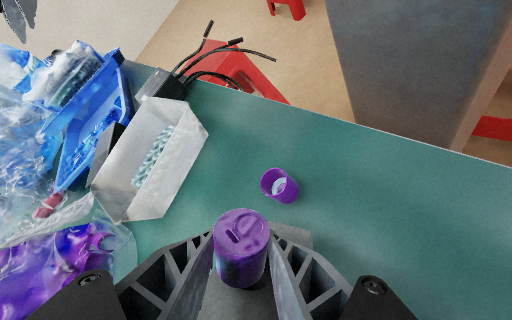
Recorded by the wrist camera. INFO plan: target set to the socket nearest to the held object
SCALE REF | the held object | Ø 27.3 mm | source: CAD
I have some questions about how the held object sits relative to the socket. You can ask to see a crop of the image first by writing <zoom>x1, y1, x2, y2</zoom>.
<zoom>170, 170, 300, 300</zoom>
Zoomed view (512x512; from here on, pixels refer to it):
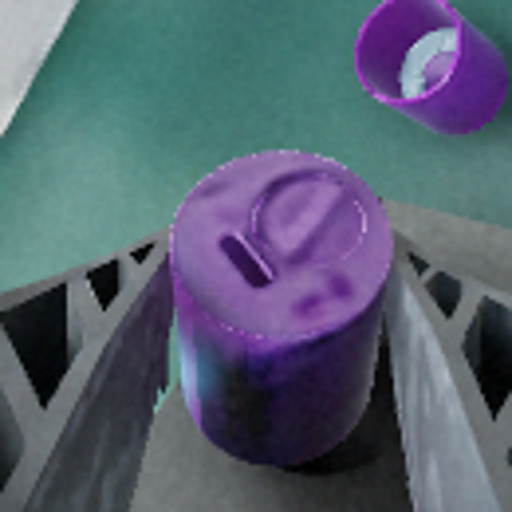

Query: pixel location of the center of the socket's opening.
(328, 376)

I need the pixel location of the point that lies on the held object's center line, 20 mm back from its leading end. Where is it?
(281, 282)

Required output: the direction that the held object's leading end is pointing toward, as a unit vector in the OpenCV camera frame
[-0.06, 0.82, 0.57]

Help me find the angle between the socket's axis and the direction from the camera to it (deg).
39°

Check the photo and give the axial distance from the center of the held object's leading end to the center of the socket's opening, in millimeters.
3.9 mm

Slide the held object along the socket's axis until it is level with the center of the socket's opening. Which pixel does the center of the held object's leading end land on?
(283, 384)

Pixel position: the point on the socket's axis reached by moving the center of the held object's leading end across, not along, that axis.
(324, 357)

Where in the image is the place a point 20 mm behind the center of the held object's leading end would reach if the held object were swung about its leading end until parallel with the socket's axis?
(253, 262)

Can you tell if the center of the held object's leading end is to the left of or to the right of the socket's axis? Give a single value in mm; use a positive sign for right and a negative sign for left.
-6.6

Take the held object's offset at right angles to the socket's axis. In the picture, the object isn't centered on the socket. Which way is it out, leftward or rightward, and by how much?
Leftward, 6.6 mm

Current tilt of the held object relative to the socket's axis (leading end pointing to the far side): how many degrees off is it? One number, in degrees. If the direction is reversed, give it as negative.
+12

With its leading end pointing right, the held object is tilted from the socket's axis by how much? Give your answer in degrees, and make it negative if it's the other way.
-9
